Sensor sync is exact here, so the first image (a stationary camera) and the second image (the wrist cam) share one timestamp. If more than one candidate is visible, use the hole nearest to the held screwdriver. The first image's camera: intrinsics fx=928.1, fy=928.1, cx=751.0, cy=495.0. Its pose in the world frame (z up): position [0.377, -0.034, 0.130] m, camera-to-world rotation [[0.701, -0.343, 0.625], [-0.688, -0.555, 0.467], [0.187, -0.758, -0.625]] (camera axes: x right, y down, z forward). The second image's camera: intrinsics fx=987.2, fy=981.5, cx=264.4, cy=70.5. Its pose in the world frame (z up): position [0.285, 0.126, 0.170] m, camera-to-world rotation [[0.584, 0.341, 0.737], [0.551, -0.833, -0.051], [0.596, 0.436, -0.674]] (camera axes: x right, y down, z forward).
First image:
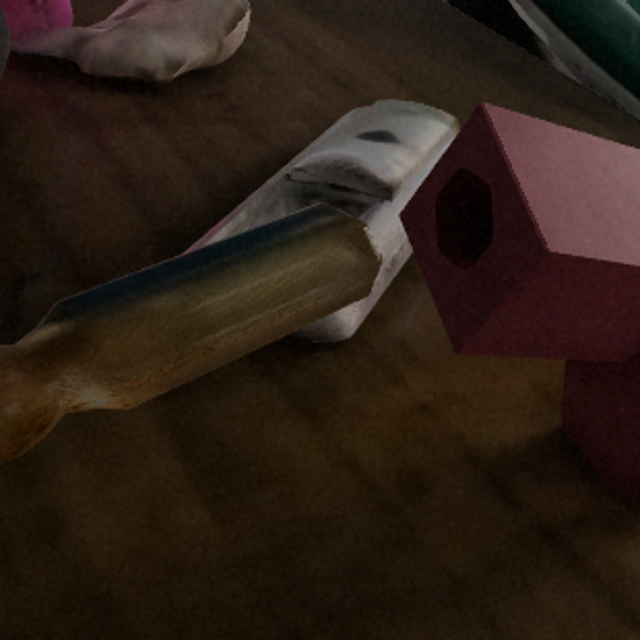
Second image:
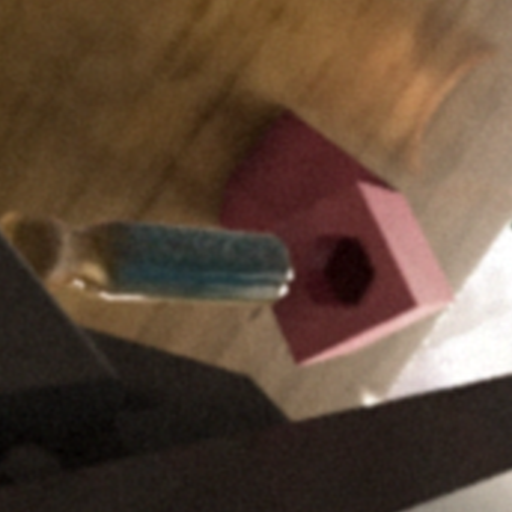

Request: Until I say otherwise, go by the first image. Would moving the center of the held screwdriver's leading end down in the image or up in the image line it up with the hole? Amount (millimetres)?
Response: up, 5.9 mm
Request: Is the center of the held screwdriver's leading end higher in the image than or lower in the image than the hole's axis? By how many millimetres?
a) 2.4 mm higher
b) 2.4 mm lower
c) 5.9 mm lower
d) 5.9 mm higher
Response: c
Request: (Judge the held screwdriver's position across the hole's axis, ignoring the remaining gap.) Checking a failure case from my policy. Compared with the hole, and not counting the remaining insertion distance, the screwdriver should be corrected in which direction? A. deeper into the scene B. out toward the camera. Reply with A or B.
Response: A
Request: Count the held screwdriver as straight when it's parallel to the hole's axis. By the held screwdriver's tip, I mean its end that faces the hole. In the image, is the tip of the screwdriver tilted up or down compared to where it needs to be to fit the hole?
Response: up
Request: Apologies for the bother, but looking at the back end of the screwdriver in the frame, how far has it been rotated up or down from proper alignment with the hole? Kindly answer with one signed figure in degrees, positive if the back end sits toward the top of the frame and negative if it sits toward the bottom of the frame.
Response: -27°
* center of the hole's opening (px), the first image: (463, 219)
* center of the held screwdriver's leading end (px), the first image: (360, 243)
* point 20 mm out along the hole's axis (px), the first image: (342, 197)
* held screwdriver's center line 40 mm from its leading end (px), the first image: (75, 364)
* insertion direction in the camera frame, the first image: [0.60, -0.08, 0.79]
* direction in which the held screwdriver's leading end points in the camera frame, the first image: [0.54, -0.53, 0.66]
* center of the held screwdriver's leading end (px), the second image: (276, 270)
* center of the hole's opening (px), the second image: (336, 271)
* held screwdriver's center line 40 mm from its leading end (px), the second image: (90, 257)
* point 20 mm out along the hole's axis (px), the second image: (303, 271)
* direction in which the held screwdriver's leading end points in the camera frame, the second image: [0.74, 0.18, 0.64]
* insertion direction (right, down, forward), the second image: [0.36, 0.18, 0.91]
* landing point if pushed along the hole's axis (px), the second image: (307, 269)
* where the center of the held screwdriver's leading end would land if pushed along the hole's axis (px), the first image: (466, 258)
